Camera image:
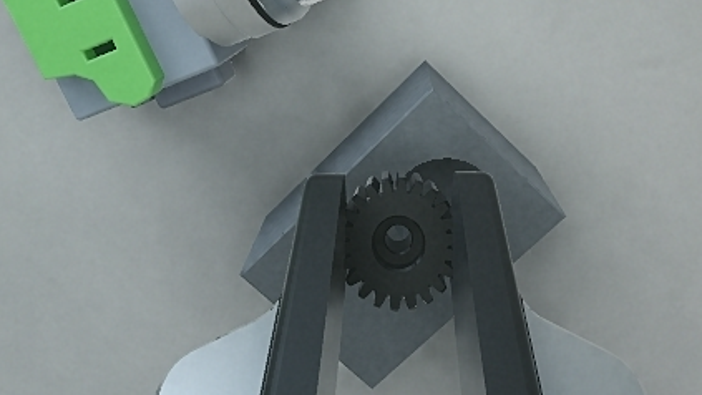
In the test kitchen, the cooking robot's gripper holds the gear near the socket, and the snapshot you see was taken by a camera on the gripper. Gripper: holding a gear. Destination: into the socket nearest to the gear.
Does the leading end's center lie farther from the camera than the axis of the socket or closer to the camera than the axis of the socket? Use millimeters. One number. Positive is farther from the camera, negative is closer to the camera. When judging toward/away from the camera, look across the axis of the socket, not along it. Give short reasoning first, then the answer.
Leading end at (398, 227), socket at (444, 209)
Gap along the axis ≈ 11.9 mm
Pushed straight in, it lands at (397, 197)
Its miss has a component of 16.4 px closer to the camera
Scale that way ≈ 4.31 px/mm
Offset = 16.4 / 4.31 = 3.8 mm
Answer: -3.8

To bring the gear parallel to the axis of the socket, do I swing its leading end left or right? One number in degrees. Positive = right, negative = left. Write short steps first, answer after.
Leading end at (398, 227)
10 mm back along its center line: (398, 240)
If it were straight, that would be at (398, 259)
The difference has a component of 1.8 px right
At about 5.74 px/mm, that's 1.8 / 5.74 = 0.3 mm
Its back end leans asin(0.3 / 10) = 2° that way, so its leading end points left
Answer: 2

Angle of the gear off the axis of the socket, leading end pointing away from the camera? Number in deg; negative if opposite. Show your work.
Leading end at (398, 227)
10 mm back along its center line: (398, 240)
If it were straight, that would be at (398, 259)
The difference has a component of 16.8 px closer to the camera
At about 5.28 px/mm, that's 16.8 / 5.28 = 3.2 mm
Its back end leans asin(3.2 / 10) = 19° that way, so its leading end points farther from the camera
Answer: 19

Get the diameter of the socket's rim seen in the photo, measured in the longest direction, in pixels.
108 px

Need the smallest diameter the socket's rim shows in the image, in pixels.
99 px

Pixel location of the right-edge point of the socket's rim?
(498, 204)

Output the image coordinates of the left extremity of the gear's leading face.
(341, 233)
